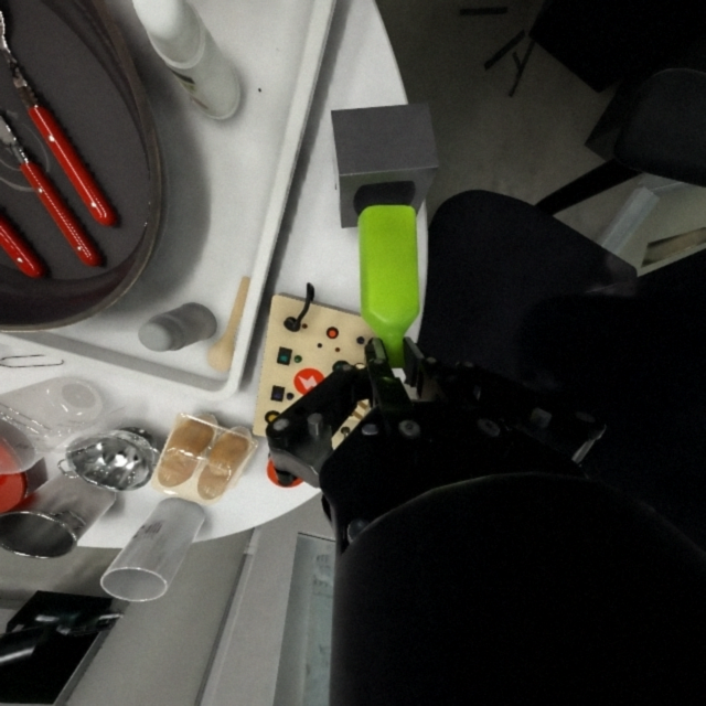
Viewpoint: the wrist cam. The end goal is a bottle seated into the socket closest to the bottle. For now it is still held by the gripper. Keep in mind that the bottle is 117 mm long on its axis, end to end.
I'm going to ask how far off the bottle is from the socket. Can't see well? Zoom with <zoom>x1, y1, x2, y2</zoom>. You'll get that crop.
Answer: <zoom>310, 130, 570, 390</zoom>
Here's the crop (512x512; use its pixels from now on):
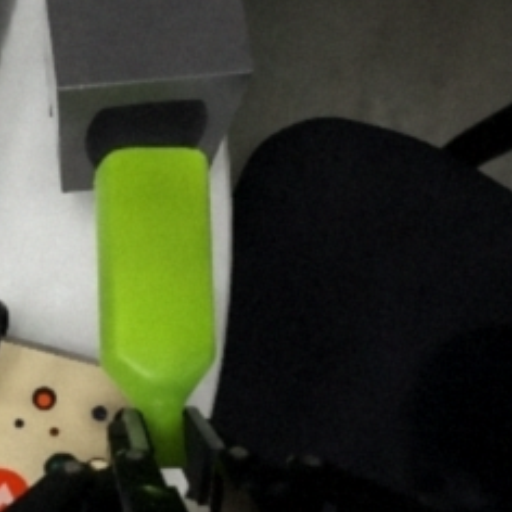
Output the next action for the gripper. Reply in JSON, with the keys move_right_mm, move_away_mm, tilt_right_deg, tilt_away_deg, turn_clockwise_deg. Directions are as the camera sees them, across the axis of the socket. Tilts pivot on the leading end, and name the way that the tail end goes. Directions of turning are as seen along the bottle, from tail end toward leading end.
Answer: {"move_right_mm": 0.0, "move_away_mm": 0.2, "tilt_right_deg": 6, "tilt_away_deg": 1, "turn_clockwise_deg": 0}
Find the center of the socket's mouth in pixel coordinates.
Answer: (145, 137)
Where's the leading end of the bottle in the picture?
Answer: (150, 174)
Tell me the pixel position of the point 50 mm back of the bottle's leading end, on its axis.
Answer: (154, 296)
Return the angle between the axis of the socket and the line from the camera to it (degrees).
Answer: 52 degrees
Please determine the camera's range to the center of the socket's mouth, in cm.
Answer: 21.4 cm
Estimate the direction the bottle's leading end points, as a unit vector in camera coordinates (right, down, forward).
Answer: [-0.02, -1.00, 0.08]
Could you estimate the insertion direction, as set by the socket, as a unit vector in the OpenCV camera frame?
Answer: [-0.12, -0.99, 0.09]
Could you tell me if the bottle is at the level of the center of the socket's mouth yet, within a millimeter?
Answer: No
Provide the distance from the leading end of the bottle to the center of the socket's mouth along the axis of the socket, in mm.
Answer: 16 mm
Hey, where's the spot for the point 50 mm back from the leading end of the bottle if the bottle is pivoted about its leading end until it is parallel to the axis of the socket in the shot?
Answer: (167, 294)
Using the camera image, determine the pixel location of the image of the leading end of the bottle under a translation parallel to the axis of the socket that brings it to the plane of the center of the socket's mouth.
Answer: (145, 136)
